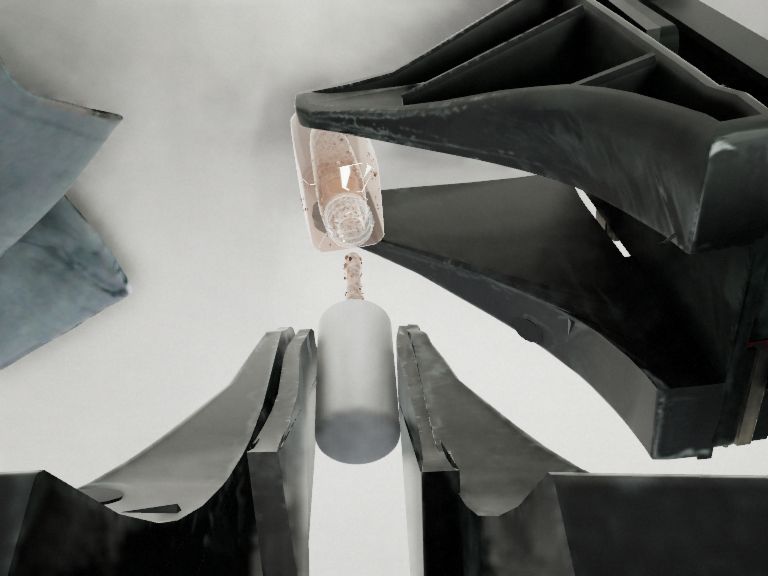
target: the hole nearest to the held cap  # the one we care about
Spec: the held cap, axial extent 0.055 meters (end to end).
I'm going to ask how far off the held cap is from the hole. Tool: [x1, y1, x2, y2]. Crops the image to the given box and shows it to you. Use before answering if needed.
[280, 190, 470, 380]
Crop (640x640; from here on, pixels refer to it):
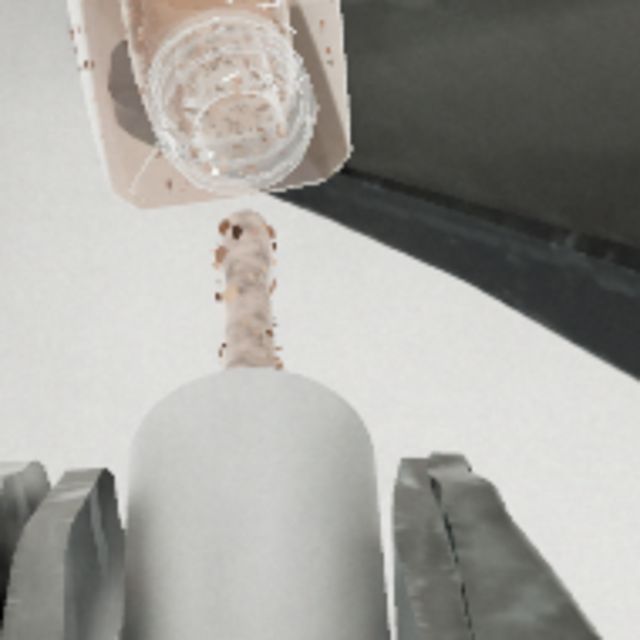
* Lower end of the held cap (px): (244, 228)
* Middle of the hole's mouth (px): (240, 133)
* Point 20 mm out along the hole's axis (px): (279, 283)
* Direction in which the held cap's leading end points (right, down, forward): [-0.05, -0.60, 0.80]
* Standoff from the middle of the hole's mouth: 13.8 mm
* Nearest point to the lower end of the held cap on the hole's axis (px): (266, 233)
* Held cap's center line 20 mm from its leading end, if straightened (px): (287, 399)
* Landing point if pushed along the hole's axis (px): (218, 129)
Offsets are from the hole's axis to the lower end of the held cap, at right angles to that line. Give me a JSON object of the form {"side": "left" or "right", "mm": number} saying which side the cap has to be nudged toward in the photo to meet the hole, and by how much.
{"side": "right", "mm": 1.4}
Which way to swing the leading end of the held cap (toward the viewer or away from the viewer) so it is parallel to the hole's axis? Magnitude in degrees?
1.5 degrees away
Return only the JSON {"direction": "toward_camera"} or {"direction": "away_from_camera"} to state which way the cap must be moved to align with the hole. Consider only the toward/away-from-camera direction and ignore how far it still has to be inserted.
{"direction": "away_from_camera"}
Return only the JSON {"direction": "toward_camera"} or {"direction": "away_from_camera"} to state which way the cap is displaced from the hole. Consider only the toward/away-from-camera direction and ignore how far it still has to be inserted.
{"direction": "toward_camera"}
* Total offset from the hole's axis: 1.6 mm
